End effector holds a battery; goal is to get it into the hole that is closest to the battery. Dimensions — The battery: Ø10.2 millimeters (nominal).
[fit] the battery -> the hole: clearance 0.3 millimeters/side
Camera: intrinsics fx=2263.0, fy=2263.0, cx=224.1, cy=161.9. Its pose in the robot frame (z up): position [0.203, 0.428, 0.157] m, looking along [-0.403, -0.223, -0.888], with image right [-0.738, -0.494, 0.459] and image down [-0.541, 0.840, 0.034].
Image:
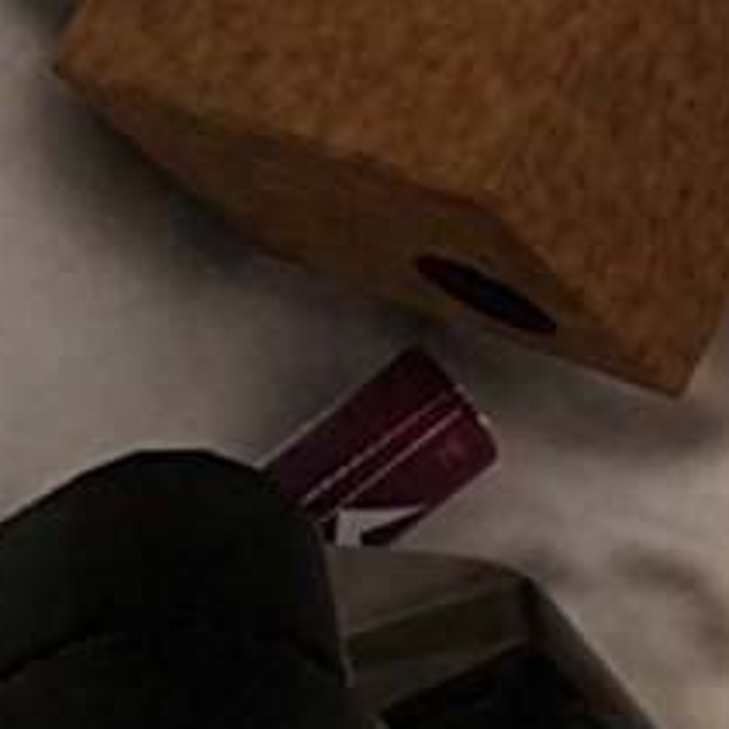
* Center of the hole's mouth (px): x=485, y=295
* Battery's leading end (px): x=460, y=398
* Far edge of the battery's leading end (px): x=454, y=408
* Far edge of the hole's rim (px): x=478, y=311
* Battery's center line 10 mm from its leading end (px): x=349, y=486
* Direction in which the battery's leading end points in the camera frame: [0.79, -0.60, 0.14]
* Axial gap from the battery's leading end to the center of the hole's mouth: 5.5 mm
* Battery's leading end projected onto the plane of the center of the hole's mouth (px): x=495, y=330
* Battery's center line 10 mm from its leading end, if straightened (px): x=394, y=523
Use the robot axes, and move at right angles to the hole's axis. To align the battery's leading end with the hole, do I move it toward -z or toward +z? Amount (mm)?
6.3 mm +z
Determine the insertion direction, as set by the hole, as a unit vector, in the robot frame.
[0.02, -1.00, 0.00]
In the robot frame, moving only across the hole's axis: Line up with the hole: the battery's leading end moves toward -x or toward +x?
+x
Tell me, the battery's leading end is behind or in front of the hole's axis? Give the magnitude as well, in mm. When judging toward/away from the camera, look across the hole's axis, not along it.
8.6 mm behind
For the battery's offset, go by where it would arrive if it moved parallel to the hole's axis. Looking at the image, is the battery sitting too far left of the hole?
No
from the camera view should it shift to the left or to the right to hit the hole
to the left
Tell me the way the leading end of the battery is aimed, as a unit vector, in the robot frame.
[-0.31, -0.92, 0.22]
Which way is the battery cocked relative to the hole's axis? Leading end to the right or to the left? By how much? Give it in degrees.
23° right
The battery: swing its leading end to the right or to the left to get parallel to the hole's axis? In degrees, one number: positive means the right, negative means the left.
-23
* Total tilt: 23°
